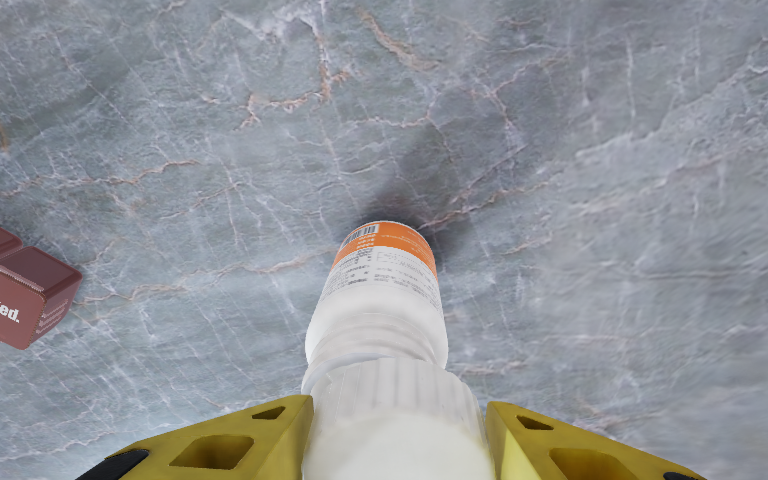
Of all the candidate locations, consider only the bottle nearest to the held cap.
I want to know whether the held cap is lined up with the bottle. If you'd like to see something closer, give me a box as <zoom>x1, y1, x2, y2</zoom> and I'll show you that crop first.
<zoom>180, 170, 490, 480</zoom>
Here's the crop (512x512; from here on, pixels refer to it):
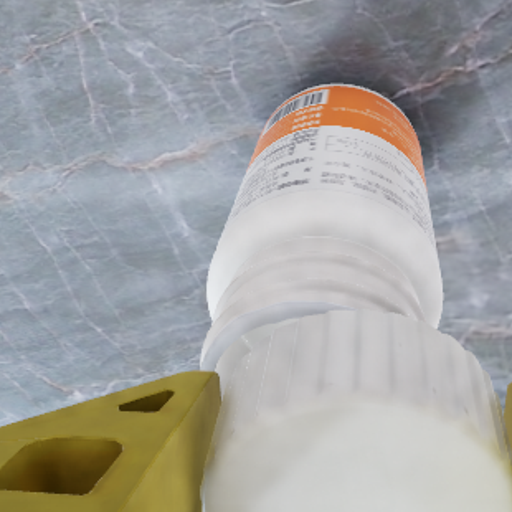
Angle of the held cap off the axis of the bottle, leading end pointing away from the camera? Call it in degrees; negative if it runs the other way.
+3.7
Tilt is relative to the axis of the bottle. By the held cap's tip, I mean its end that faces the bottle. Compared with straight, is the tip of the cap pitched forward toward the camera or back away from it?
The tip is pitched back away from the camera.
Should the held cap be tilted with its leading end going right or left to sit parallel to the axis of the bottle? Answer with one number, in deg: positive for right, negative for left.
0.0
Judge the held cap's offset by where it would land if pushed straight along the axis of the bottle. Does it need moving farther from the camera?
No.
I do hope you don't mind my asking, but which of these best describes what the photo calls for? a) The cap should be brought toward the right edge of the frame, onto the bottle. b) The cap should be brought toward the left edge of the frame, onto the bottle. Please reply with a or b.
b
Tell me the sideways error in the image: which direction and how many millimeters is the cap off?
Right, 7.3 mm
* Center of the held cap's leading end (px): (360, 423)
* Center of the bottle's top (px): (313, 397)
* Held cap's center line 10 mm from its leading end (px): (359, 484)
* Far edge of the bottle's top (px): (310, 476)
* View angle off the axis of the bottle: 49.6 deg
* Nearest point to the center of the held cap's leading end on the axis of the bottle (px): (312, 410)
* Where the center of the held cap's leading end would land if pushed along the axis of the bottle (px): (360, 410)
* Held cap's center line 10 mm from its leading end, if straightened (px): (359, 488)
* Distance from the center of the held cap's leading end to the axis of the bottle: 7.6 mm
